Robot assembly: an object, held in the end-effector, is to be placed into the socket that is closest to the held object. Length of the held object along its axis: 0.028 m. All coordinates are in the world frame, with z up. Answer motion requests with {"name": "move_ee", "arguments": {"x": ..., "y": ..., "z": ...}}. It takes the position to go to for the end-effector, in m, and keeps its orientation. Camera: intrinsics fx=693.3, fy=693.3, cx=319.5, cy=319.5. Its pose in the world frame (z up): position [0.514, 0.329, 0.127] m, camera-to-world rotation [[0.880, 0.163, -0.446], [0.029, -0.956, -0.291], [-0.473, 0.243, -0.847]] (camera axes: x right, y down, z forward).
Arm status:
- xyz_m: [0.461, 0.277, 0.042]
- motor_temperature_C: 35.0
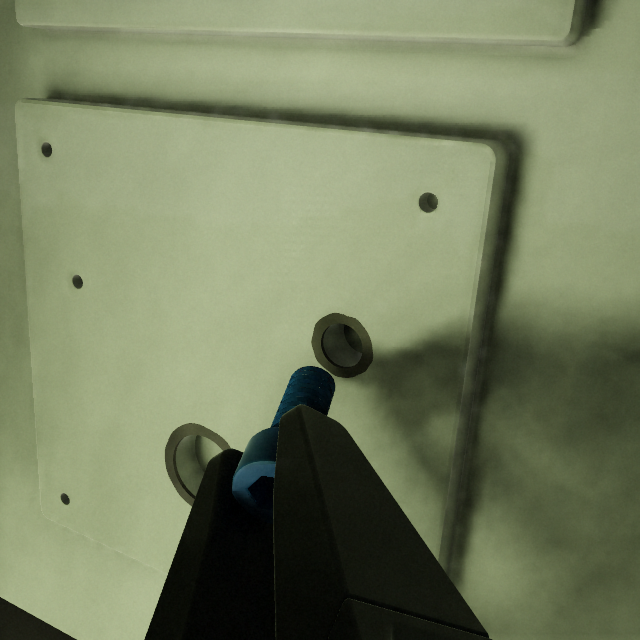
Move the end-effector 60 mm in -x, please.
{"name": "move_ee", "arguments": {"x": 0.401, "y": 0.277, "z": 0.042}}
